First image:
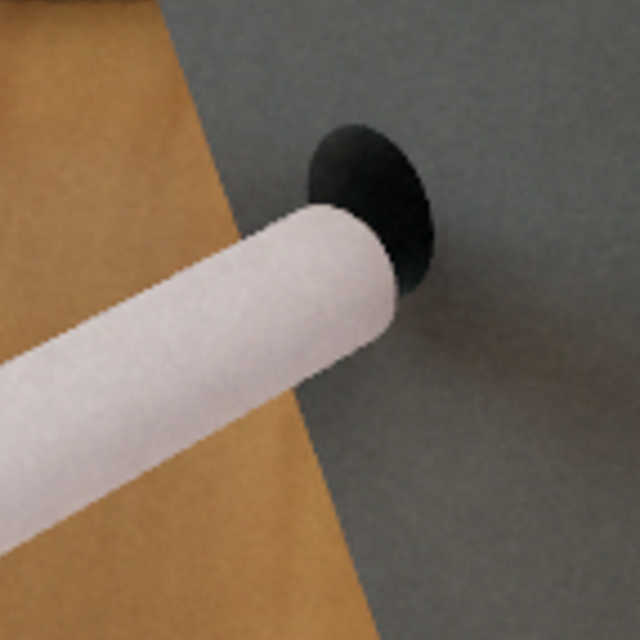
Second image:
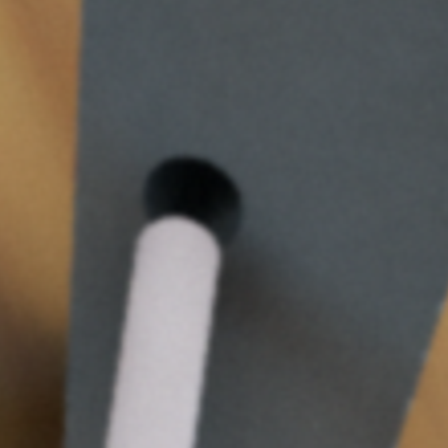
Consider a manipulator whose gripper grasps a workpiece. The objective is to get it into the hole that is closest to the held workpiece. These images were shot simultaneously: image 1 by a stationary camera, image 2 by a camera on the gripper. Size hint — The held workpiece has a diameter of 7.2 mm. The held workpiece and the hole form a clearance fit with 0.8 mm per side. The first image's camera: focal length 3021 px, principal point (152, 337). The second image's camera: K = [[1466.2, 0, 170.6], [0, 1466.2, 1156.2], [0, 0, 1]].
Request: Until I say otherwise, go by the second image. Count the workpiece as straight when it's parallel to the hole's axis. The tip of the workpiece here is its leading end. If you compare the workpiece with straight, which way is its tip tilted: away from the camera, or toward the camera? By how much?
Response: Toward the camera, 5 degrees

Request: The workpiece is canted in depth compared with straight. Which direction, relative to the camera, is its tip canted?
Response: Toward the camera

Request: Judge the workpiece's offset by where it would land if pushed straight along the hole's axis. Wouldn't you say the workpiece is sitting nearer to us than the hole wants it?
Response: No

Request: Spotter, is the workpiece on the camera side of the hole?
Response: No

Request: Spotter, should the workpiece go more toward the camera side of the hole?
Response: Yes

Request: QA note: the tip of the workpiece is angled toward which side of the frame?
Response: Left

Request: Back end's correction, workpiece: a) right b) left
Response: b
